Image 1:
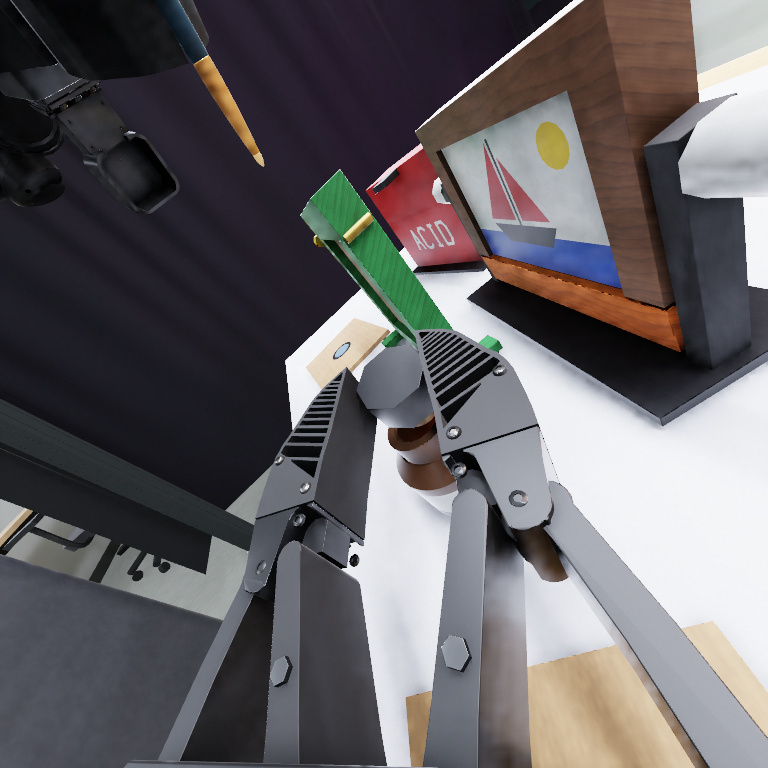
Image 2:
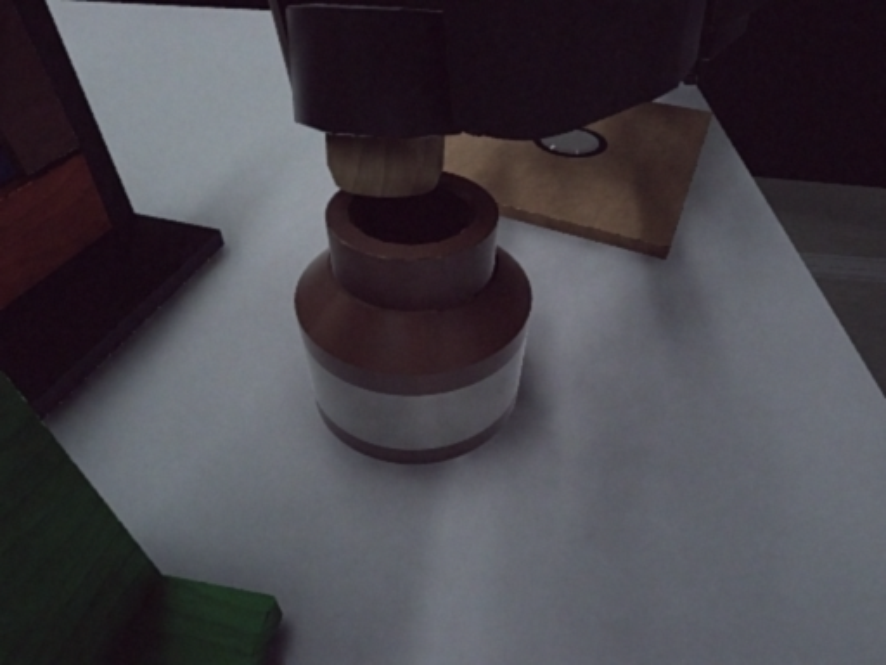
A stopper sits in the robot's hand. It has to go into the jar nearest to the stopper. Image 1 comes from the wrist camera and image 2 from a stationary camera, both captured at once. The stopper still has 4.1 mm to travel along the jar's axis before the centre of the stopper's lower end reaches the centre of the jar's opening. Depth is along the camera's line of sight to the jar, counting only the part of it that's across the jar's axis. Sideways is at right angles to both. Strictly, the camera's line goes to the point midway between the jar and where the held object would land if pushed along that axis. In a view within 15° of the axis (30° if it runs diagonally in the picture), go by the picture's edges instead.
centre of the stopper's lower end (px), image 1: [419, 408]
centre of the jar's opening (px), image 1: [415, 419]
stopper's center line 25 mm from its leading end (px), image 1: [393, 380]
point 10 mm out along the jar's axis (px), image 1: [403, 407]
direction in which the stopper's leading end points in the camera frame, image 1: [0.50, 0.50, 0.70]
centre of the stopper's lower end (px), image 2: [385, 185]
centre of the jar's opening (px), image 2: [412, 208]
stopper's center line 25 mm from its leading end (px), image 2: [385, 38]
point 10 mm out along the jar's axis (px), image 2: [411, 160]
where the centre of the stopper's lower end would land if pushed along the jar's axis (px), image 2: [387, 203]
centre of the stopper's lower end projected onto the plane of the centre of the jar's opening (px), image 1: [424, 413]
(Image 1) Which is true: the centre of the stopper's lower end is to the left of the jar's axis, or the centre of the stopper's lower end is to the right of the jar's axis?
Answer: right
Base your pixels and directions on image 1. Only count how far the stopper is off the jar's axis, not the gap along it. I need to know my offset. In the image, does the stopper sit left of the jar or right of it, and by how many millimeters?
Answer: Right of it, 5.2 mm
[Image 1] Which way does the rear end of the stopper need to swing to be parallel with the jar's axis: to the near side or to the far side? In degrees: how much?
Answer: far side, 16°
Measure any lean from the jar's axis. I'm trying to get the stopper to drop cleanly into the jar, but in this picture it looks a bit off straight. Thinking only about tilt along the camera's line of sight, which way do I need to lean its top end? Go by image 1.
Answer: Away from the camera
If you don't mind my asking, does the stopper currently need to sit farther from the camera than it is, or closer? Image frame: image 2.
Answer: closer
